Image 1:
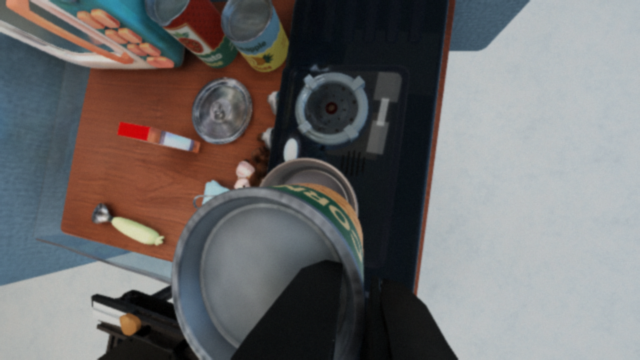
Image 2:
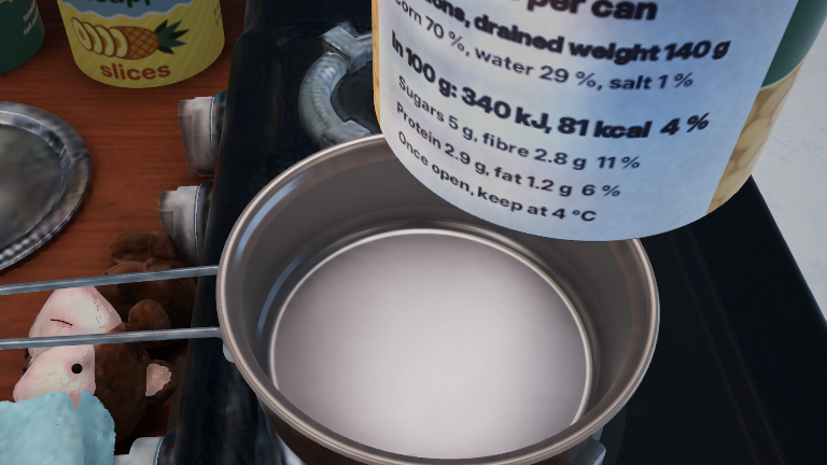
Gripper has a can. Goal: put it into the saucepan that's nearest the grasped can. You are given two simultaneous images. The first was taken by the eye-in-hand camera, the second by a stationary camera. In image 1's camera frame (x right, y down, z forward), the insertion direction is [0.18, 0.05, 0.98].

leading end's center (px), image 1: (306, 237)
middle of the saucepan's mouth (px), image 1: (303, 211)
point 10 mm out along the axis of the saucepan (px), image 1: (300, 213)
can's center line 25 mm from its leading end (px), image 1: (291, 254)
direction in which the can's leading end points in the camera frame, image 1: [0.22, -0.03, 0.98]
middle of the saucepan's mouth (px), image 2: (440, 273)
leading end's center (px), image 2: (565, 95)
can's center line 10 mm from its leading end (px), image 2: (574, 48)
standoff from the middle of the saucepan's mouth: 54 mm
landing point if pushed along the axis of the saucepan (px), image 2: (523, 293)
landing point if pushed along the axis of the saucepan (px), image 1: (321, 222)

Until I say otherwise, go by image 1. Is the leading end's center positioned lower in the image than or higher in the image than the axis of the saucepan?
lower

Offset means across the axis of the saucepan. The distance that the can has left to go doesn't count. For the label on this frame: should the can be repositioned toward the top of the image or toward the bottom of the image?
Top

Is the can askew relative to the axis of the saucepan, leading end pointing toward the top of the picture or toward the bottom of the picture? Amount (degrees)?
4.3° up

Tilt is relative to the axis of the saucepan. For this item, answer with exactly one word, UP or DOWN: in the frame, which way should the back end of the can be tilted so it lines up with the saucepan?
UP

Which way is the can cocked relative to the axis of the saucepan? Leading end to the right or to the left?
right
